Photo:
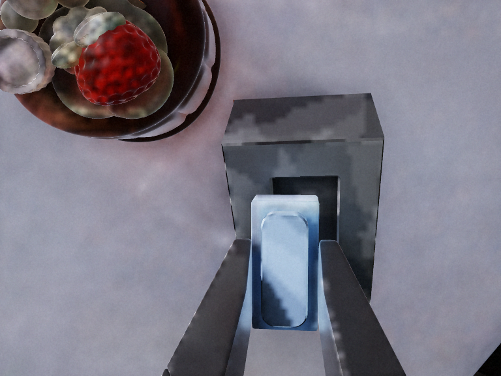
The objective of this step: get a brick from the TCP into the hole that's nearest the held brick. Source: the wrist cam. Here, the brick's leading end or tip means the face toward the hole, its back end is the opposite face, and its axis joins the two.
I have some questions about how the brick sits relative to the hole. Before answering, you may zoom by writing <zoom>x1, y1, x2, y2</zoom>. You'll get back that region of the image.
<zoom>170, 106, 440, 376</zoom>
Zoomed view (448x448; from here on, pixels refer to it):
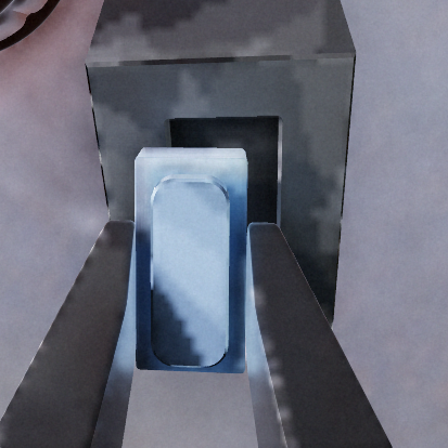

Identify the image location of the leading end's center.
[192, 248]

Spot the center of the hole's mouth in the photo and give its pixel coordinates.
[225, 200]

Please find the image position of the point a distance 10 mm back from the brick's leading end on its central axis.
[190, 266]

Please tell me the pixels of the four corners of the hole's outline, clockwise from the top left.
[163, 118], [282, 115], [279, 272], [177, 272]

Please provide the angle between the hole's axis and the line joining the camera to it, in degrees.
40°

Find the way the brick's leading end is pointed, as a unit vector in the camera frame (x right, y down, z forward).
[0.11, -0.11, 0.99]

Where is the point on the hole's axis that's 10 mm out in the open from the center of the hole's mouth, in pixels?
[225, 241]

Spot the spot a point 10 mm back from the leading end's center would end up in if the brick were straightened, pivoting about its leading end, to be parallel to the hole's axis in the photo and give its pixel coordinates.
[190, 296]

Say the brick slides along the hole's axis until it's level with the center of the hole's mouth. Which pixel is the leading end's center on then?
[194, 198]

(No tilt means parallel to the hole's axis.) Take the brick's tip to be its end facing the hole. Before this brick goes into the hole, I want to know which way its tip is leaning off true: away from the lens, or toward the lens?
Away from the lens

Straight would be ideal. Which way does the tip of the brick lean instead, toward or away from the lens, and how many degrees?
Away from the lens, 29°

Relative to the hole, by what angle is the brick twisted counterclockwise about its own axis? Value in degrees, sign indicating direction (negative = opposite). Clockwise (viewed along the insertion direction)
-2

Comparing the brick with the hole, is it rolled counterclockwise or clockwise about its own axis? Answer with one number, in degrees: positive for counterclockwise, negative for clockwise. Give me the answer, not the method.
-2

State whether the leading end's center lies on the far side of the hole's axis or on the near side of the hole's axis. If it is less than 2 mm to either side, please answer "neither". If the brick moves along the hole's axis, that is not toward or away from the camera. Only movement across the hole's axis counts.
neither

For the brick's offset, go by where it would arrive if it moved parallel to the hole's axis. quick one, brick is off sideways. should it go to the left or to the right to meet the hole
to the right

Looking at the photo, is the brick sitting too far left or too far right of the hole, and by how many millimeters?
Too far left, 5.1 mm

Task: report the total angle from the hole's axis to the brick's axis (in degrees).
29°

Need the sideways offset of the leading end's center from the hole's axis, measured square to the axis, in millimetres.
5.1 mm
